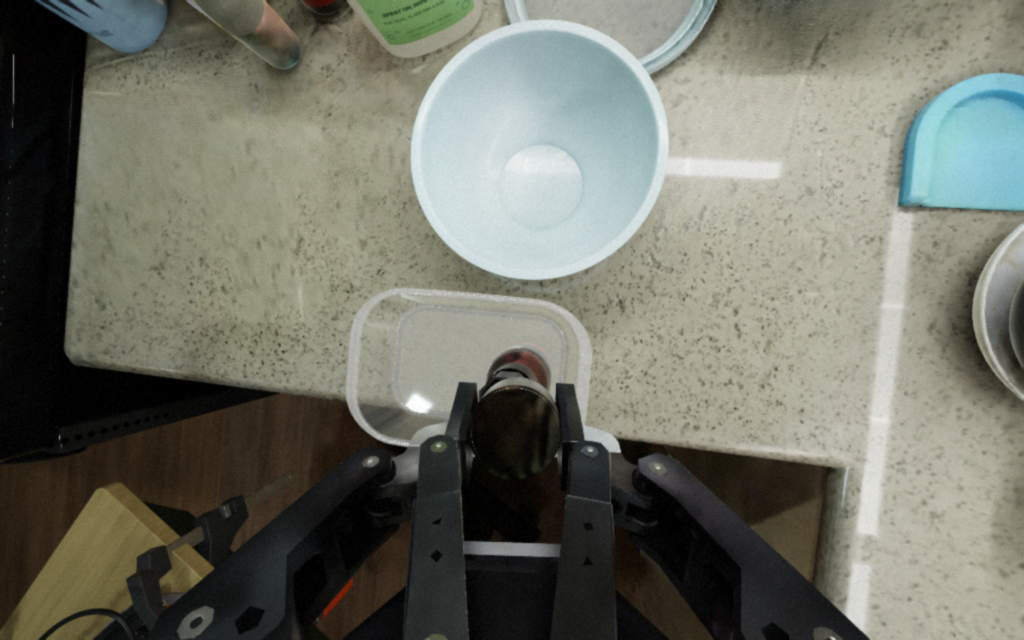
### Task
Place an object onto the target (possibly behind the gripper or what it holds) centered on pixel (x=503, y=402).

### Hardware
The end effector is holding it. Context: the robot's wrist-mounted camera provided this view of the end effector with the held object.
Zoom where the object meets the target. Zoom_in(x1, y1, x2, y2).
zoom_in(420, 320, 610, 510)
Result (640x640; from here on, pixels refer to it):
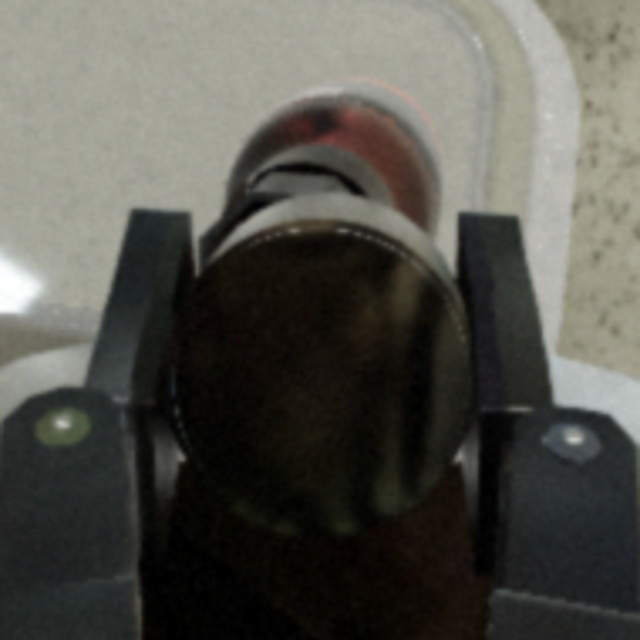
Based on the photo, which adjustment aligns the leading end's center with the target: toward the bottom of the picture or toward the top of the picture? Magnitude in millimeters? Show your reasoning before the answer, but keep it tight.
Leading end at (327, 330), target at (281, 279)
Gap along the axis ≈ 40.9 mm
Pushed straight on, it lands at (357, 262)
Its miss has a component of 18.9 px toward the top of the picture
Scale that way ≈ 6.41 px/mm
Offset = 18.9 / 6.41 = 2.9 mm
Answer: 2.9 mm down
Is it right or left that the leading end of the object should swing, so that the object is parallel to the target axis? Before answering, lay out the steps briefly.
Leading end at (327, 330)
20 mm back along its center line: (322, 369)
If it were straight, that would be at (307, 377)
The difference has a component of 14.8 px right
At about 9.08 px/mm, that's 14.8 / 9.08 = 1.6 mm
Its tail end leans asin(1.6 / 20) = 5° that way, so its leading end points left
Answer: Right
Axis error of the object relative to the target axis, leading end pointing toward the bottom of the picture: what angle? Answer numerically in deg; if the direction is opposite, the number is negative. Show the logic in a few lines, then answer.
Leading end at (327, 330)
20 mm back along its center line: (322, 369)
If it were straight, that would be at (307, 377)
The difference has a component of 7.8 px toward the top of the picture
At about 9.12 px/mm, that's 7.8 / 9.12 = 0.9 mm
Its tail end leans asin(0.9 / 20) = 3° that way, so its leading end points toward the bottom of the picture
Answer: +3
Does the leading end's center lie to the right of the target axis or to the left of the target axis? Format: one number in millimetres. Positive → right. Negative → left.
+11.8
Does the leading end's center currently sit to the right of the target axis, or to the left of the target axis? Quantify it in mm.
11.8 mm right
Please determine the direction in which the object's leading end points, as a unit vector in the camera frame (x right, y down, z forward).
[0.04, 0.03, 1.00]
